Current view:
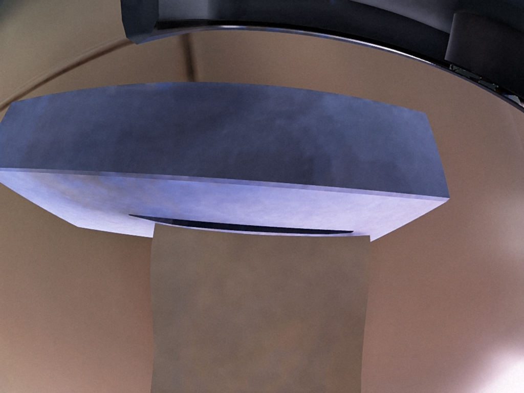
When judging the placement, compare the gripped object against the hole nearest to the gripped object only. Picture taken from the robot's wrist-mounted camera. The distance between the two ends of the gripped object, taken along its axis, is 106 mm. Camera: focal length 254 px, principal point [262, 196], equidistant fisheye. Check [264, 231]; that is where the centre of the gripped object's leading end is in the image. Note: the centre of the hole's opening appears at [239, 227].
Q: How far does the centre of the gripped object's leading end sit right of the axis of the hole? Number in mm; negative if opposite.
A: +7

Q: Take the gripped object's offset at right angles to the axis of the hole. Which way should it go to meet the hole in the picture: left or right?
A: Left

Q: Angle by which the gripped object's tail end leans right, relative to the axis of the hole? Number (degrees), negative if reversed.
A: -1

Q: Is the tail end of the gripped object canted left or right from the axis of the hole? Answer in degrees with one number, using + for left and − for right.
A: +1

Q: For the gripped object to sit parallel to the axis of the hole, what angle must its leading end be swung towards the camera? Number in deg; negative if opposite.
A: +1

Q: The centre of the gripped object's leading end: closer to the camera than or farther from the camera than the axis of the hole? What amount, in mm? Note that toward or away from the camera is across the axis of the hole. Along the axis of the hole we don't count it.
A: farther, 1 mm

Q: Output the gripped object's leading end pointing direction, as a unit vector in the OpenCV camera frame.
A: [0.06, -0.92, 0.39]

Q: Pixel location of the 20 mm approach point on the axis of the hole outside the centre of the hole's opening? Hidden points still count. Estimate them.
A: [233, 307]

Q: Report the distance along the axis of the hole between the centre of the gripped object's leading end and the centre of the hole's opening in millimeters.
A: 0 mm

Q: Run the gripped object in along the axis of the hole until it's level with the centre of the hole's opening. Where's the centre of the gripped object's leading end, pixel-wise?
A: [264, 230]

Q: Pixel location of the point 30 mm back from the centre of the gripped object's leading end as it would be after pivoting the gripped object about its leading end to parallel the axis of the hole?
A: [258, 349]

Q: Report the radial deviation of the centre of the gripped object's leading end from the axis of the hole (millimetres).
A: 7 mm
